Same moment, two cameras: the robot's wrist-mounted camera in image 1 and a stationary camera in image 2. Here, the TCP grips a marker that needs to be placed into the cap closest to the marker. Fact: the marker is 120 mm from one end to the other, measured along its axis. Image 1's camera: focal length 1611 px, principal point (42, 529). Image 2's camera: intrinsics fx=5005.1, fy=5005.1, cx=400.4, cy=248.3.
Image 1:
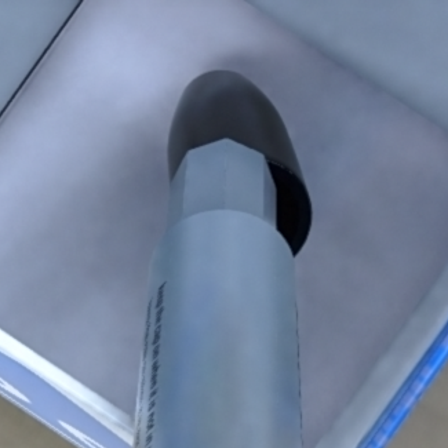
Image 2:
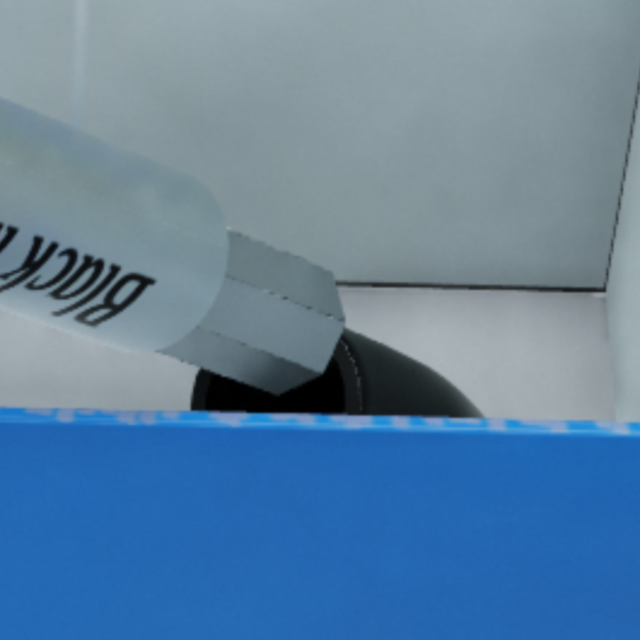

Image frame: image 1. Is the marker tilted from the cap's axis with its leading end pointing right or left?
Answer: right

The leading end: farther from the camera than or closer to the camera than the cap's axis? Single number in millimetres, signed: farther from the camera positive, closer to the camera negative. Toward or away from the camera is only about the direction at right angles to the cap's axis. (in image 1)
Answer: -8.6

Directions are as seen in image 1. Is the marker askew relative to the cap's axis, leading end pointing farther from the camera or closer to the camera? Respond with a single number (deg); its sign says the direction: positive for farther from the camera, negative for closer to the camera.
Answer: -2
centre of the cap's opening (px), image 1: (243, 221)
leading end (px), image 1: (222, 186)
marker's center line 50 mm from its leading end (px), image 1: (216, 365)
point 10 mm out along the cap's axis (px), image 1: (249, 249)
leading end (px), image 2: (285, 324)
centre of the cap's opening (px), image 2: (274, 403)
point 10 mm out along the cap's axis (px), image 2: (234, 388)
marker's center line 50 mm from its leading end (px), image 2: (27, 227)
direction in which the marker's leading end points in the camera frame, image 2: [0.52, 0.21, 0.83]
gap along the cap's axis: 3.9 mm
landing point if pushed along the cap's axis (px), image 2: (300, 330)
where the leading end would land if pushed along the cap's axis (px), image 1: (220, 176)
